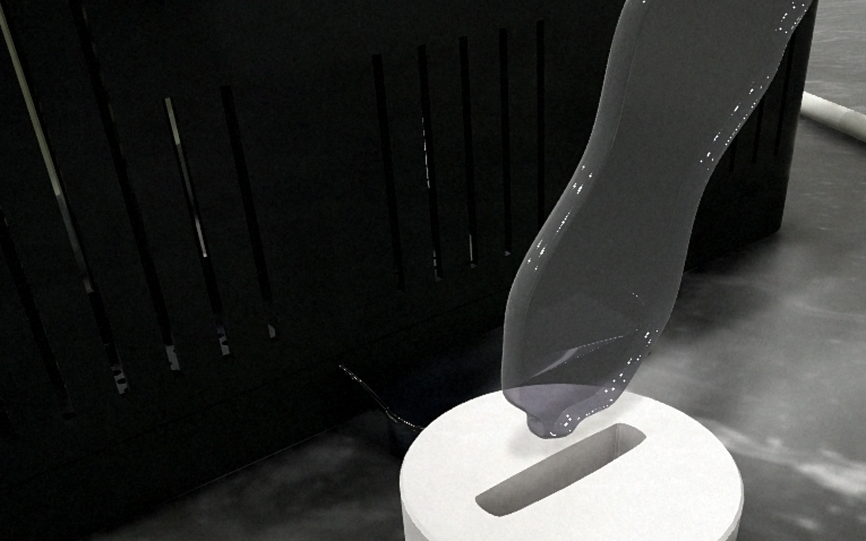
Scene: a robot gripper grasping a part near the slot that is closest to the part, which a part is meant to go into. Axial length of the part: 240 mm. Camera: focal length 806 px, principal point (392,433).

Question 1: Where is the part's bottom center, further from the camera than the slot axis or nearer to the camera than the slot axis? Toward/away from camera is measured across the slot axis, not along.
further
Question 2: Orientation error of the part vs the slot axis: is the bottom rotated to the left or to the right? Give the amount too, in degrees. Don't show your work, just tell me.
20° left
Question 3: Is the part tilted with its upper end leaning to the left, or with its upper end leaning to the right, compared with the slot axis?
right
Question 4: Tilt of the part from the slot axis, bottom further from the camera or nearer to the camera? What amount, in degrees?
13° nearer
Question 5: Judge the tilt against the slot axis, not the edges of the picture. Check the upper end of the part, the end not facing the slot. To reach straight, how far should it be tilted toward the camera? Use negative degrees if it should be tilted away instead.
13°
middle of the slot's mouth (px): (565,467)
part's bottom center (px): (546,436)
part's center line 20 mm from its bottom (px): (608,289)
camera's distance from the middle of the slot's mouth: 10.3 cm
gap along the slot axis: 2 mm
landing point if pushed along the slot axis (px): (545,450)
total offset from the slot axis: 4 mm
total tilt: 23°
